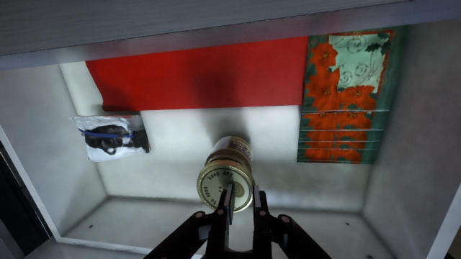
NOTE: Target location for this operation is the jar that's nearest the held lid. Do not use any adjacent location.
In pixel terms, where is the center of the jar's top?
(225, 178)

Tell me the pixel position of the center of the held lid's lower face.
(226, 185)

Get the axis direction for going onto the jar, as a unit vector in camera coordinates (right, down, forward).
[0.15, -0.30, 0.94]

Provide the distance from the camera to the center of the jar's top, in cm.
22.2 cm

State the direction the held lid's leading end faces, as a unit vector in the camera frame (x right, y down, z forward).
[0.14, -0.29, 0.95]

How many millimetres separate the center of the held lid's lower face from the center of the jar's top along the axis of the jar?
22.8 mm

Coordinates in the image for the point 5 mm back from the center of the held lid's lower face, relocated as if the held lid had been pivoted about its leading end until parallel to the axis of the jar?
(225, 188)

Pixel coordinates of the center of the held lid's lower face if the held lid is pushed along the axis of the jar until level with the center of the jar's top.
(228, 175)

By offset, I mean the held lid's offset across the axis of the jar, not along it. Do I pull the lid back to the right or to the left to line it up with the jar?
left

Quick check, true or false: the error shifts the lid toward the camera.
True

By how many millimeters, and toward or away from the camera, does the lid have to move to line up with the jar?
6.9 mm away from the camera.
